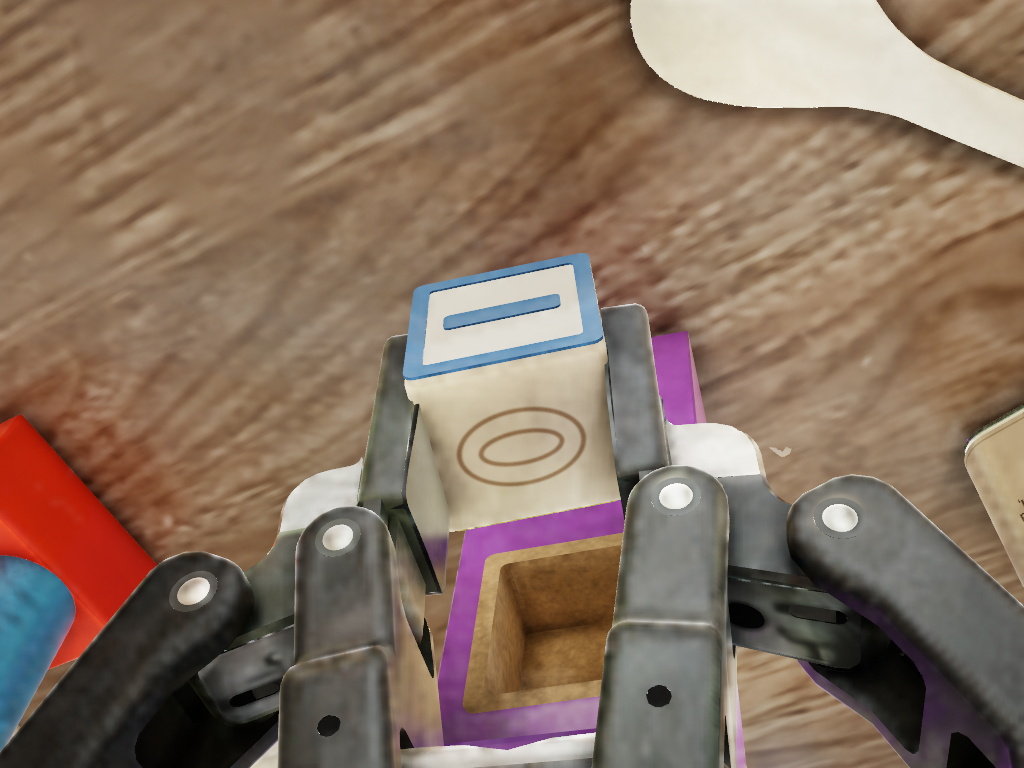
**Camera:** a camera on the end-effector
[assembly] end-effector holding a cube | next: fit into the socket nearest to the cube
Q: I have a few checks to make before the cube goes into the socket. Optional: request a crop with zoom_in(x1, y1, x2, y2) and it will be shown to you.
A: zoom_in(310, 228, 850, 768)
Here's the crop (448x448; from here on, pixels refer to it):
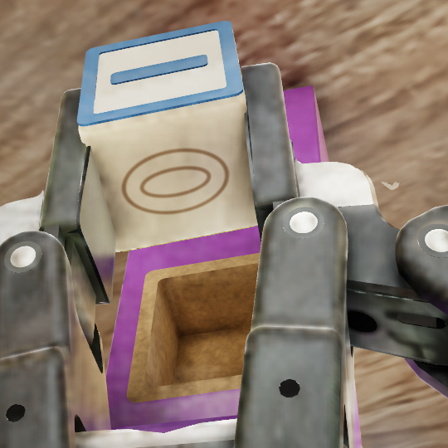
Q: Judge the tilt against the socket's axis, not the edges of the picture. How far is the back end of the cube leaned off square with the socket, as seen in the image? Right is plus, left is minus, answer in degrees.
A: 3°
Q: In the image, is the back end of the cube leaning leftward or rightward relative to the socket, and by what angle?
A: Rightward, 3°
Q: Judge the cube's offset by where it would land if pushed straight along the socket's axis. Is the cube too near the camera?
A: No
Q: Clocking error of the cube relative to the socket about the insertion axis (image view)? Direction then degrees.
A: CCW 6 deg
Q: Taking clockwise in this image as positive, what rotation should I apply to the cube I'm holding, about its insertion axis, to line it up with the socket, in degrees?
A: +6°
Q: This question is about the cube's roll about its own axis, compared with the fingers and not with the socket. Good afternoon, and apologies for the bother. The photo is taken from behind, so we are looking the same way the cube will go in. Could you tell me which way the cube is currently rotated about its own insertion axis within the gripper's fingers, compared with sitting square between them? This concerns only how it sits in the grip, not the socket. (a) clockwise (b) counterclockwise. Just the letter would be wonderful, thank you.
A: b
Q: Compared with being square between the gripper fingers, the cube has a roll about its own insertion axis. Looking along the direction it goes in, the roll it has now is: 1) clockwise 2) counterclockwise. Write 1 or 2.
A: 2
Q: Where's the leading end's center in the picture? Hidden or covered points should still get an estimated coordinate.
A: (185, 197)
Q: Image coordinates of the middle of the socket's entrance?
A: (222, 319)
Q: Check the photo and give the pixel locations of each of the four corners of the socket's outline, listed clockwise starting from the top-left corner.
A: (158, 276), (294, 257), (299, 370), (143, 387)
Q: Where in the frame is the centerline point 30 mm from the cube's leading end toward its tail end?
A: (155, 68)
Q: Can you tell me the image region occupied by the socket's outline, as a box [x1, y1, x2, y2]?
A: [143, 257, 299, 387]
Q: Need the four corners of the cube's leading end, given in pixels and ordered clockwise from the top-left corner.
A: (117, 168), (249, 144), (265, 231), (113, 257)
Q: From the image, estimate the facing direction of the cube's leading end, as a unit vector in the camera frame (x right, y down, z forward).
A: [0.20, 0.84, 0.51]
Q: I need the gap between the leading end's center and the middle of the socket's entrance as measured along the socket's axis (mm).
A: 24.0 mm
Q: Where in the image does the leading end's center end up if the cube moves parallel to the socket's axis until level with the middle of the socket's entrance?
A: (213, 284)
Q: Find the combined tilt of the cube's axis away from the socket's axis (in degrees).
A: 3°
